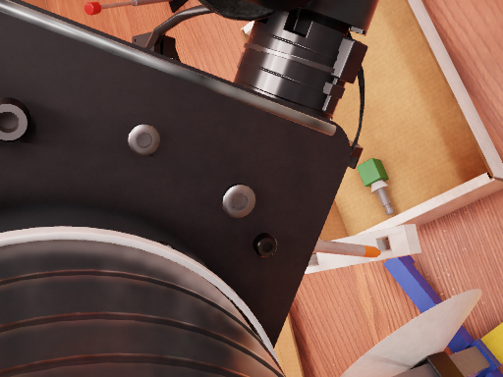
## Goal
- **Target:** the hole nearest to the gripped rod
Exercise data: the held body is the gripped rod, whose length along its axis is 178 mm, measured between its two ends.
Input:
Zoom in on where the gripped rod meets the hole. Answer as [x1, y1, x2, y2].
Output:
[330, 200, 430, 300]
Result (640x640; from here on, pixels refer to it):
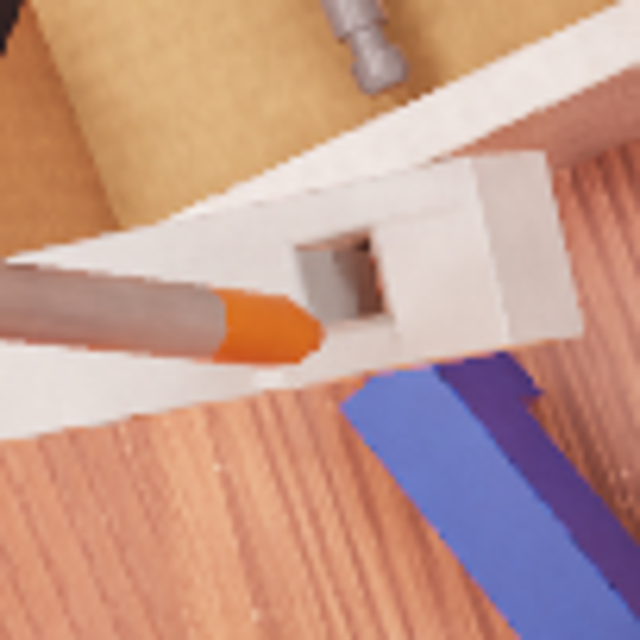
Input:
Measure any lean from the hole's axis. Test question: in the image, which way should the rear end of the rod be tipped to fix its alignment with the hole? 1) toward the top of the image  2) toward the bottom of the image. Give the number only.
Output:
2
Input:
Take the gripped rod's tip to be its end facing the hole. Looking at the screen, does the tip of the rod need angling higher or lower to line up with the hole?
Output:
Higher
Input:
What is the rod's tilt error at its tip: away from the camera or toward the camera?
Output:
The tip is off by 8° toward the camera.
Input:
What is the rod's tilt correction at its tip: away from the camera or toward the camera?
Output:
The tip needs 8° away from the camera.
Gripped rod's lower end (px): (311, 335)
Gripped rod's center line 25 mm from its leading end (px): (101, 312)
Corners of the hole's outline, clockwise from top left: (290, 249), (368, 232), (386, 317), (308, 333)
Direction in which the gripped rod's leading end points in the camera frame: [0.71, 0.14, 0.69]
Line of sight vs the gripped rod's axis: 34°
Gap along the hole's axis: 4.3 mm
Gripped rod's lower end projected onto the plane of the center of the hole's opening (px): (337, 333)
